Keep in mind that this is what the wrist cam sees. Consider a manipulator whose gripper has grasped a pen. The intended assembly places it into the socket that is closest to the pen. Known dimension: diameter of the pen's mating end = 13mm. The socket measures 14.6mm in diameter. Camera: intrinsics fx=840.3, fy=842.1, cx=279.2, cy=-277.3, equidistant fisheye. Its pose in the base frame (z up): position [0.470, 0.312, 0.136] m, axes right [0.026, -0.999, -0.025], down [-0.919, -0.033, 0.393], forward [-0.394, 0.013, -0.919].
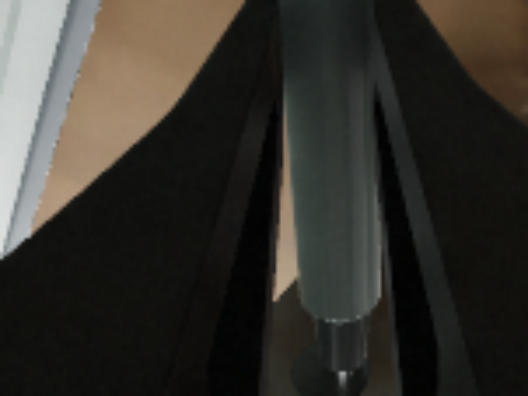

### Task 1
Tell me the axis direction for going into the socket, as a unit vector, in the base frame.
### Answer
[-0.99, -0.10, 0.00]
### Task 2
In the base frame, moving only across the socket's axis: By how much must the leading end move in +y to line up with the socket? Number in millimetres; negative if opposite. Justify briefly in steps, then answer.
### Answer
Move right ≈ -2.4 mm, along [0.10, -0.99, -0.05]
Move away from the camera ≈ 4.7 mm, along [0.00, 0.05, -1.00]
y: -2.4 × -0.99 + 4.7 × 0.05 = 2.6 mm
Answer: 2.6
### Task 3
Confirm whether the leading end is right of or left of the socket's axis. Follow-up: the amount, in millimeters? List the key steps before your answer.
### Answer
Leading end at [344, 384], socket at [330, 372]
Gap along the axis ≈ 4.7 mm
Pushed straight in, it lands at [344, 392]
Its miss has a component of 12.8 px right
Scale that way ≈ 5.44 px/mm
Offset = 12.8 / 5.44 = 2.4 mm
Answer: Right, 2.4 mm
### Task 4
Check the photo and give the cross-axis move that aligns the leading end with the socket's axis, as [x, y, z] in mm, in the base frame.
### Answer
[-0.3, 2.6, -4.6]
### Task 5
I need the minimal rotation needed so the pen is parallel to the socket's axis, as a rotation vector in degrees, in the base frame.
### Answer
[2, -19, 0]
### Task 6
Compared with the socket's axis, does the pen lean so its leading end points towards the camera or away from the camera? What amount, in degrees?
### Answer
Towards, 19 deg
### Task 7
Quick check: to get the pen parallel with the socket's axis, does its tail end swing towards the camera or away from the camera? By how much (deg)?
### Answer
Towards, 19 deg
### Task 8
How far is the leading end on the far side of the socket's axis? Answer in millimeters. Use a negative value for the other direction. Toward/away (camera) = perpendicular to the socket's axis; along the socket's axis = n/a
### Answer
-4.7
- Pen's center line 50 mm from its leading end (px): [333, 174]
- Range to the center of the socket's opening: 17.3 cm
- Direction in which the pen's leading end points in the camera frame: [0.07, 1.00, 0.07]
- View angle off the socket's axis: 23 deg
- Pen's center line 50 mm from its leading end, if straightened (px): [336, 255]
